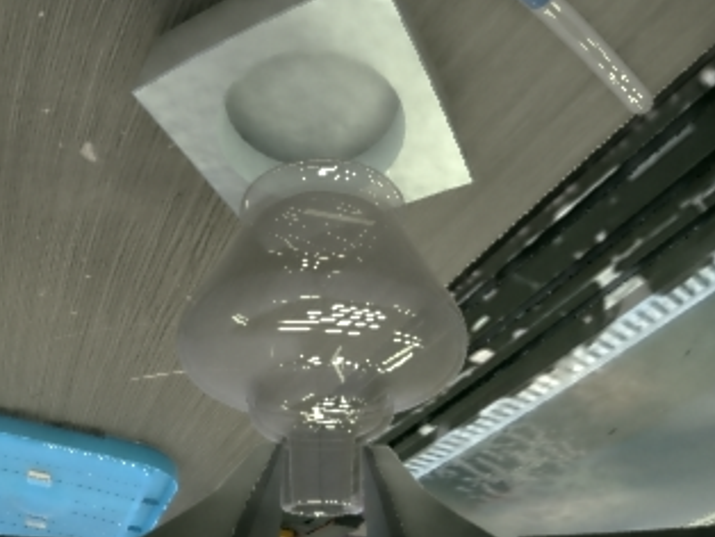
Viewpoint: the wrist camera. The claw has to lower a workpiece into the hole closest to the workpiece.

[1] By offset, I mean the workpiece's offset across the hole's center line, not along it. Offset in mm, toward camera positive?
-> -9.5 mm
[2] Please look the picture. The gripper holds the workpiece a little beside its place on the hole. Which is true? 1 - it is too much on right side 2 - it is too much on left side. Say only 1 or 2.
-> 1
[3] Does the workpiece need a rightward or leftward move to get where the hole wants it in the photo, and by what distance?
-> Leftward, 4.1 mm
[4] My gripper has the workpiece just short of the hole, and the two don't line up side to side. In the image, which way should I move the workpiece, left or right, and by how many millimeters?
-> Left, 4.1 mm
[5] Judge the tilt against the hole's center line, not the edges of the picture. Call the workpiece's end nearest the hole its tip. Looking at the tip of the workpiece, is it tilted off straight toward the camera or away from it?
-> Toward
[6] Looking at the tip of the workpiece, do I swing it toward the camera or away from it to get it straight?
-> Away
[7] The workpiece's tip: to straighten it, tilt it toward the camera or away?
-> Away, by 10°.
